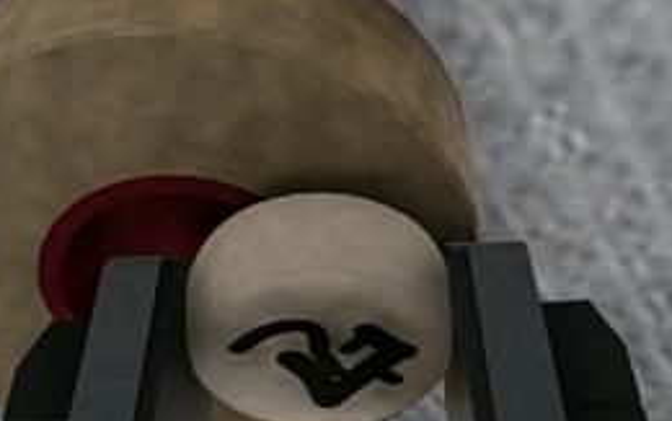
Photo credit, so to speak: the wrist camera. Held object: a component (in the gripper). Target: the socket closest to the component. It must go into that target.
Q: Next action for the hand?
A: Swing the component's back end 8° toward the camera, pivoting on its leading end. Move the component 13.2 mm left and 9.1 mm away from the camera. Then slide it straight in.
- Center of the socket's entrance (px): (184, 289)
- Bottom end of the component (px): (320, 268)
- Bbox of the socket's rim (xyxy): [59, 193, 309, 372]
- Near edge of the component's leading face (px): (335, 184)
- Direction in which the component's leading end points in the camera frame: [0.02, -0.74, 0.67]
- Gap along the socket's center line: 4.5 mm
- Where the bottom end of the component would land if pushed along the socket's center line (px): (320, 237)
